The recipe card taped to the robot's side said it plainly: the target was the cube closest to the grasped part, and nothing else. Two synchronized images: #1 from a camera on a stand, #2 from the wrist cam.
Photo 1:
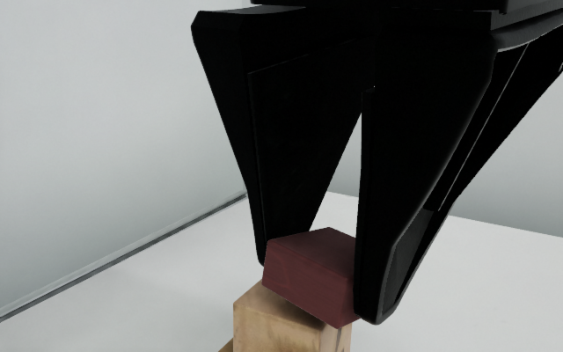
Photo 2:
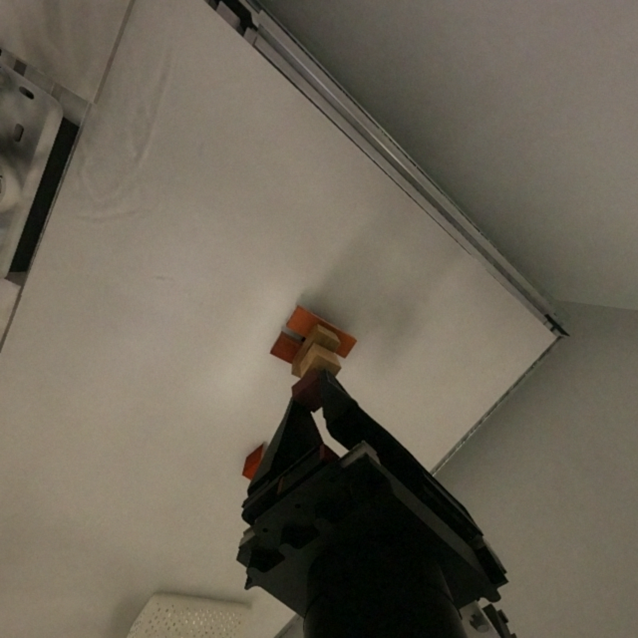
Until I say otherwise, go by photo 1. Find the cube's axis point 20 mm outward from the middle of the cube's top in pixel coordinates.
(297, 234)

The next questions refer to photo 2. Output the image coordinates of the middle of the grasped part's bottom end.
(313, 384)

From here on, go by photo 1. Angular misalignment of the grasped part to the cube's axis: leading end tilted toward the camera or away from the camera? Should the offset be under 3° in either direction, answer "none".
toward

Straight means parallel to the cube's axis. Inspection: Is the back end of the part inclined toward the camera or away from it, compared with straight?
The back end is inclined 5° away from the camera.

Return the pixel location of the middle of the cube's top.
(296, 292)

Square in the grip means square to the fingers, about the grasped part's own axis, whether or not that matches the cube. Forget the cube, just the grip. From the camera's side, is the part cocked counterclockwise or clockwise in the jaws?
clockwise

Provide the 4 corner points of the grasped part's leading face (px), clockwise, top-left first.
(259, 285), (321, 266), (396, 303), (337, 331)

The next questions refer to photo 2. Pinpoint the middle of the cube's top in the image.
(321, 373)

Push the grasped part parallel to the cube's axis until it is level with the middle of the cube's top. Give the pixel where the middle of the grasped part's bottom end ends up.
(312, 382)

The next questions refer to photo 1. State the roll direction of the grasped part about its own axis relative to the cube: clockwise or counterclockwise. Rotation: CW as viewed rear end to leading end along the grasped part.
clockwise

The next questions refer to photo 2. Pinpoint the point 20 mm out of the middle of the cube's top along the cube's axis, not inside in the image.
(324, 386)

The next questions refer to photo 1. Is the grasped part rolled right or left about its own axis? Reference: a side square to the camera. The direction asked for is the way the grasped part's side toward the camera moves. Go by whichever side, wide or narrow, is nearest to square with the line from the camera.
left

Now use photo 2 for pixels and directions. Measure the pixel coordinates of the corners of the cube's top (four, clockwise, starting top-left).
(316, 354), (342, 367), (326, 391), (300, 379)

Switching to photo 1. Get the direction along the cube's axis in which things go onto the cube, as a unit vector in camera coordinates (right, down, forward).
[-0.02, 0.96, 0.29]

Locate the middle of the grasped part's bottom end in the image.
(328, 294)

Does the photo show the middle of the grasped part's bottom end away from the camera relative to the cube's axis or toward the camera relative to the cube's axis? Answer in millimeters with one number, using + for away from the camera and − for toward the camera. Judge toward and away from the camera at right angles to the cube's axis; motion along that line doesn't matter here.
-7.5

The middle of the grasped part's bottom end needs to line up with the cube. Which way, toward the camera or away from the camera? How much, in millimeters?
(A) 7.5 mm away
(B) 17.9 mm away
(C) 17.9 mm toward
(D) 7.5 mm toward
A

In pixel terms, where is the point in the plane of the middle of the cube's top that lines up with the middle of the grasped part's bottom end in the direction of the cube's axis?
(327, 307)

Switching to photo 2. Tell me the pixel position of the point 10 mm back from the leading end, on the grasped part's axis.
(314, 392)
